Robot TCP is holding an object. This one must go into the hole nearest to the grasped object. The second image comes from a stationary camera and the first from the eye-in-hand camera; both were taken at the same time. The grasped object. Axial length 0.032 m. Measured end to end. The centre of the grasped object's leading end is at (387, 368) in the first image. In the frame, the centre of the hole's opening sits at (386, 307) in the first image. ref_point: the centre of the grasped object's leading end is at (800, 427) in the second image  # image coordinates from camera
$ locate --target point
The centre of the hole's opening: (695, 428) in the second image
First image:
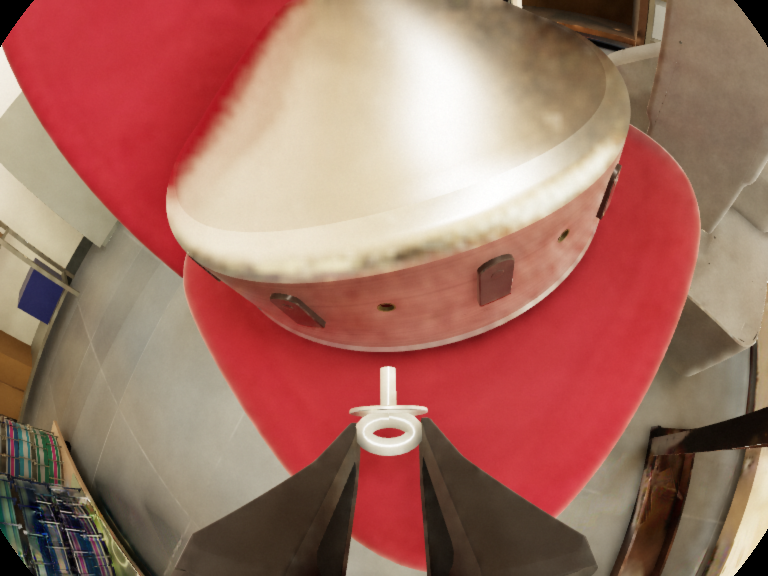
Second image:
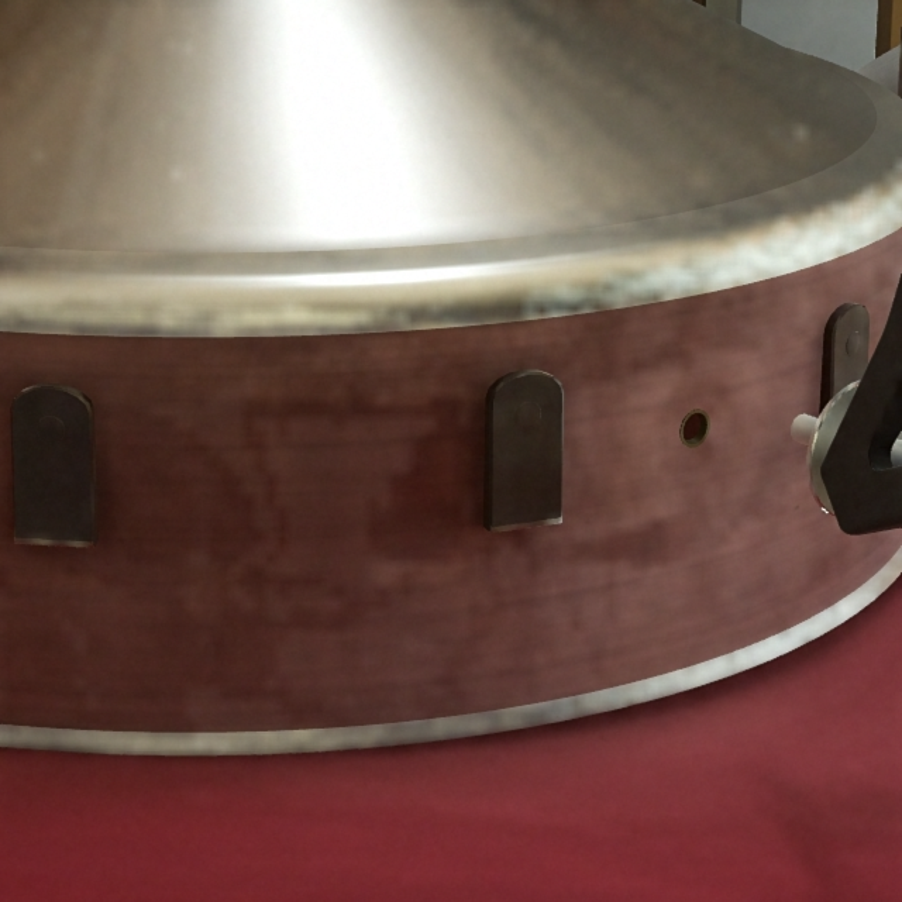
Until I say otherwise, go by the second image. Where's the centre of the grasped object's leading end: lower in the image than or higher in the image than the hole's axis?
higher

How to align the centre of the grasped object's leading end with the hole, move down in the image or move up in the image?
down
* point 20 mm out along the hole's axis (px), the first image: (387, 354)
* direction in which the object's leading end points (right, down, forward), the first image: [-0.02, -0.88, 0.48]
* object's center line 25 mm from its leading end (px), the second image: (895, 461)
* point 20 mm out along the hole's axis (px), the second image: (764, 455)
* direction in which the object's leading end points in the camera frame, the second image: [-0.60, -0.25, 0.76]
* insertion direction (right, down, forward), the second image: [-0.61, -0.26, 0.75]
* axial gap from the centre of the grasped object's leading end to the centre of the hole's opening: 27.6 mm
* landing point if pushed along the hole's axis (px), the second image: (703, 392)
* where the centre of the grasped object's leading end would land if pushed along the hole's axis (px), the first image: (385, 300)
